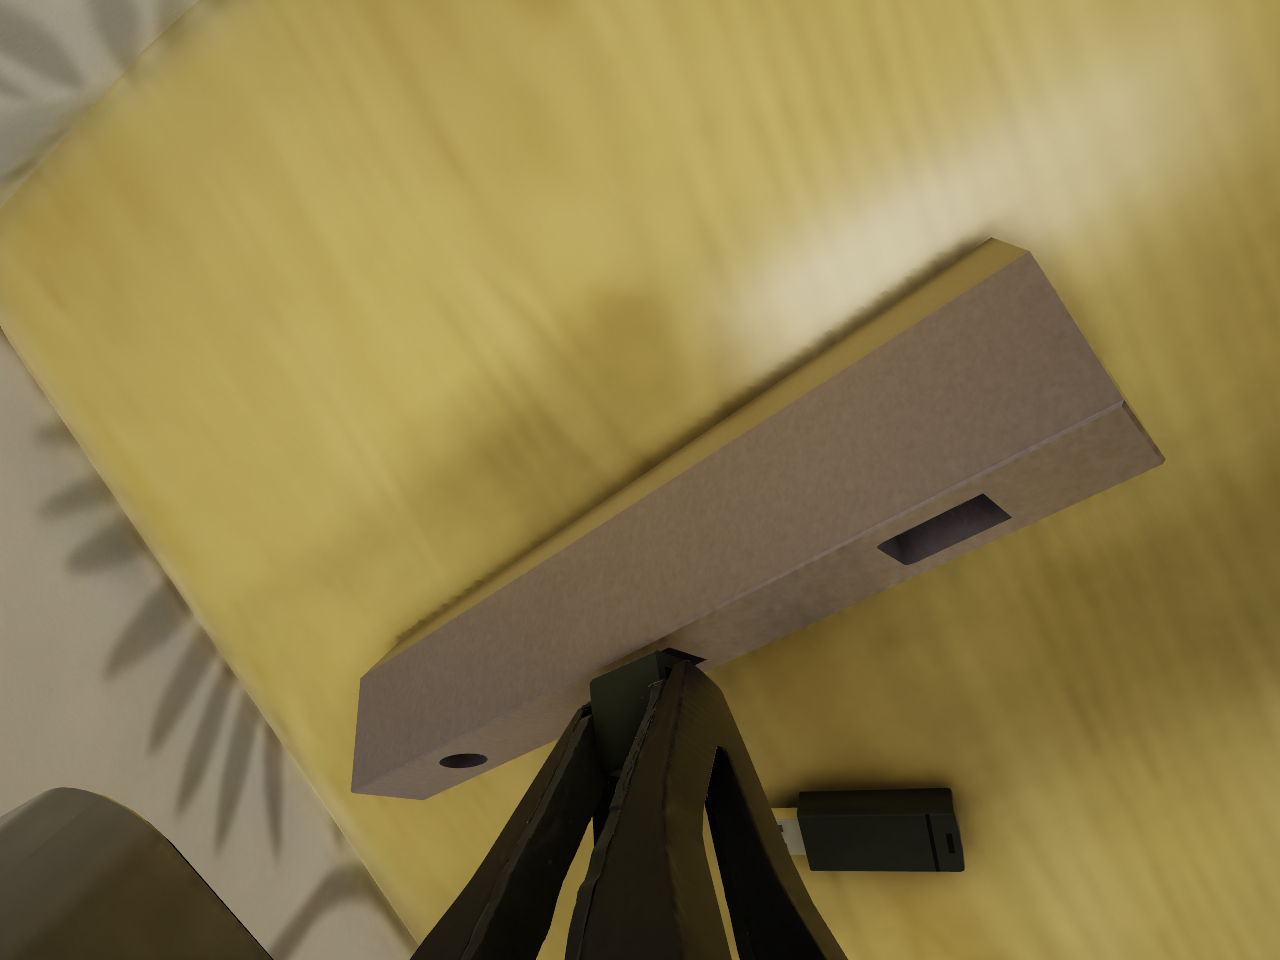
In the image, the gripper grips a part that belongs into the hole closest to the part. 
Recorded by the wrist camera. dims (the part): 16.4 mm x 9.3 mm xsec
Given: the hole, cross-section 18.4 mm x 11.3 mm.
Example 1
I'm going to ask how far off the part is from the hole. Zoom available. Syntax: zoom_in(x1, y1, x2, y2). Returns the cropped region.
zoom_in(480, 480, 750, 750)
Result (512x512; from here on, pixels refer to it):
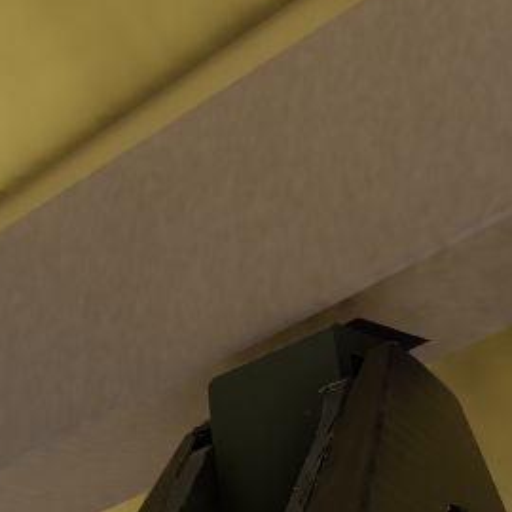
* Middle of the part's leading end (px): (294, 360)
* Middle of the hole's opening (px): (329, 360)
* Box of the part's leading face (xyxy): [202, 321, 387, 395]
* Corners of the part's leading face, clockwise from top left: (202, 378), (330, 321), (387, 342), (261, 395)
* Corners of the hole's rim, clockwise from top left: (229, 380), (358, 317), (430, 340), (303, 399)
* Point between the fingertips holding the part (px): (318, 426)
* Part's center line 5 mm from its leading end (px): (302, 409)
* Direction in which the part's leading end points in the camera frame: [-0.15, -0.81, 0.56]
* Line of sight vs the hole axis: 69°
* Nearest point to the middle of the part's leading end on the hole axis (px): (333, 391)
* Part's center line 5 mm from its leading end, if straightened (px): (301, 409)
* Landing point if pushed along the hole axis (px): (290, 328)

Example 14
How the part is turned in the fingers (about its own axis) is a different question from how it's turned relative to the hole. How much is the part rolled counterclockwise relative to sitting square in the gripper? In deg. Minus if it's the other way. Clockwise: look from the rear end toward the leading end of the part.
1

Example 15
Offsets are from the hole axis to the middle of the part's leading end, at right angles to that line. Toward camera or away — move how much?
9.8 mm away from the camera.

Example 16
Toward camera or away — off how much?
9.8 mm toward the camera.

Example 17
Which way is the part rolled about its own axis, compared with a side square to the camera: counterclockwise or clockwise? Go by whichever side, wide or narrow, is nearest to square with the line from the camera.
Counterclockwise

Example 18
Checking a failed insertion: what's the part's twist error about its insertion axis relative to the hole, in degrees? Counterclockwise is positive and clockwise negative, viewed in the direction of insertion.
-5°

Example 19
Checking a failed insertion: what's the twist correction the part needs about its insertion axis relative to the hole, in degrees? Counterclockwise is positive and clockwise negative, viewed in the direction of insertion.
5°
